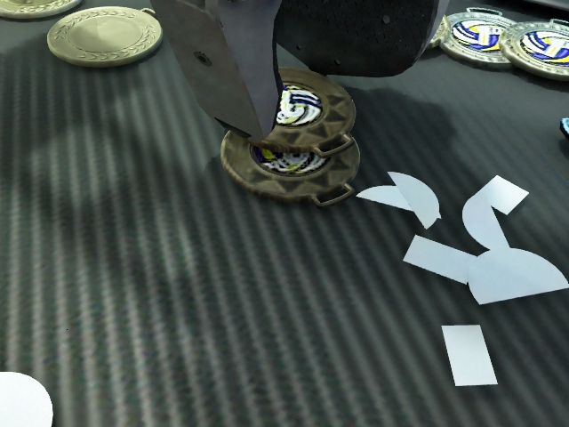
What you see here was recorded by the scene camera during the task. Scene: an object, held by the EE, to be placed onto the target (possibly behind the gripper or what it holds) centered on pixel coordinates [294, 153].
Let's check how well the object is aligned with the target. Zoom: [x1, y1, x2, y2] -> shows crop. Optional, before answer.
[150, 10, 410, 270]
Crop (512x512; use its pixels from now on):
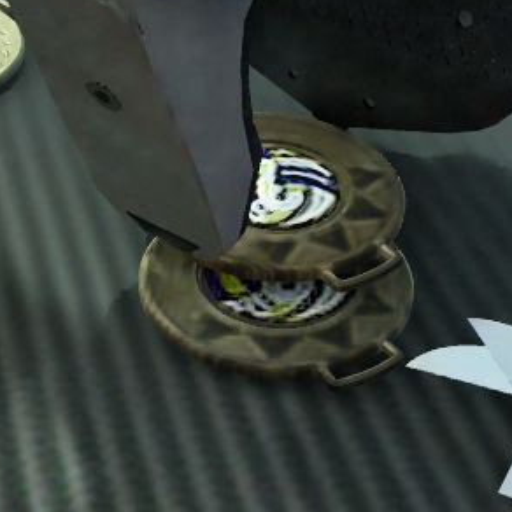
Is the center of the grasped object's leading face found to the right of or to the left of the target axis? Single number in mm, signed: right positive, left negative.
-1.4
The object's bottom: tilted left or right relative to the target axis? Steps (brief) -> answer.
Bottom at [279, 203]
10 mm back along its center line: [285, 144]
If it were straight, that would be at [283, 143]
The difference has a component of 2.4 px right
At about 7.37 px/mm, that's 2.4 / 7.37 = 0.3 mm
Its top leans asin(0.3 / 10) = 2° that way, so its bottom points left
Answer: left
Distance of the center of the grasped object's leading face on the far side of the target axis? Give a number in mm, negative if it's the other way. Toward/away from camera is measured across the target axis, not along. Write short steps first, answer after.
Bottom at [279, 203], target at [283, 281]
Gap along the axis ≈ 3.2 mm
Pushed straight on, it lands at [278, 221]
Its miss has a component of 59.8 px to the far side
Scale that way ≈ 4.43 px/mm
Offset = 59.8 / 4.43 = 13.5 mm
Answer: 13.5
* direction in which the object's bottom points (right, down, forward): [-0.08, 0.69, 0.72]
